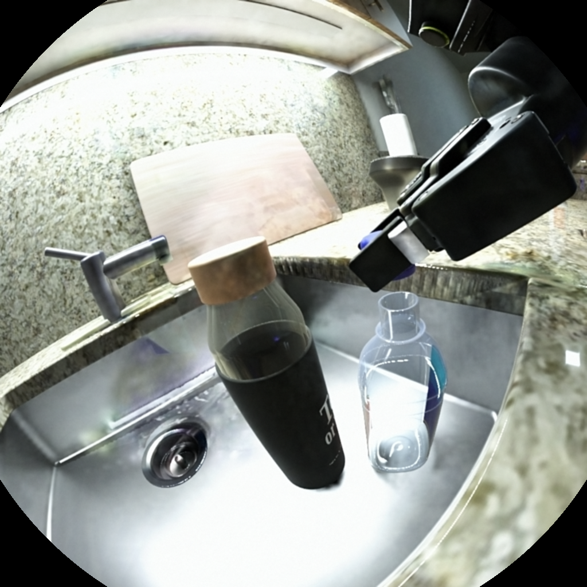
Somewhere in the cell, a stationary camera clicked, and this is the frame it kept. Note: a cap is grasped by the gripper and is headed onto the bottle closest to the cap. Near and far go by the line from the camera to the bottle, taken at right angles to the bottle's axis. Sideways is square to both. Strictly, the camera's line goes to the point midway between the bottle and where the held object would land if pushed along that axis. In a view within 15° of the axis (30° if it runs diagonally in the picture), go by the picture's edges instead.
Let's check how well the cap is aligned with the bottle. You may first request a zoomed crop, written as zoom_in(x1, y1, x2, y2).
zoom_in(320, 230, 420, 330)
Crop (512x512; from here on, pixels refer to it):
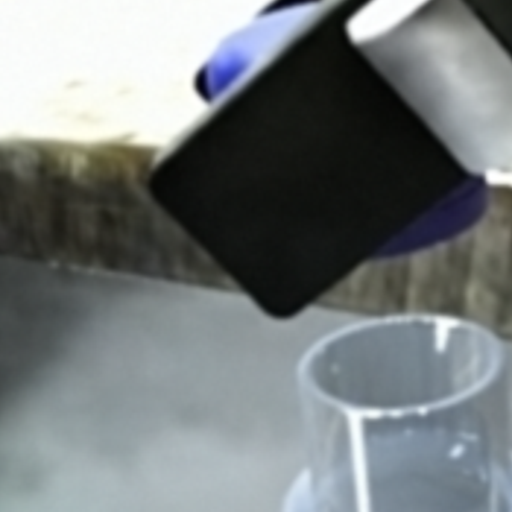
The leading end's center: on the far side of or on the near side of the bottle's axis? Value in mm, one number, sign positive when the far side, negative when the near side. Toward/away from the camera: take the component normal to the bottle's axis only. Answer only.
6.4
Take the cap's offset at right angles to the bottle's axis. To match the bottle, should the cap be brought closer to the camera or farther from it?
Closer
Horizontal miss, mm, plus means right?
-3.0 mm
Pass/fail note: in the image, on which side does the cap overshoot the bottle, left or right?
Left
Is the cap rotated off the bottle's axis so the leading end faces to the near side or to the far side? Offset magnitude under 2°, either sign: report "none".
none
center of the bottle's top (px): [402, 362]
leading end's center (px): [359, 207]
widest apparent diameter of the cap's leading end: 263 px
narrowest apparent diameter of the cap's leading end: 100 px
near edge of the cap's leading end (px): [364, 262]
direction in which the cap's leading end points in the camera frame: [0.26, 0.89, 0.38]
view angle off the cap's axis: 68.3°
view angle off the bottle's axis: 62.5°
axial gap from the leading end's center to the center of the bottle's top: 17.2 mm
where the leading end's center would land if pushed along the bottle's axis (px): [375, 340]
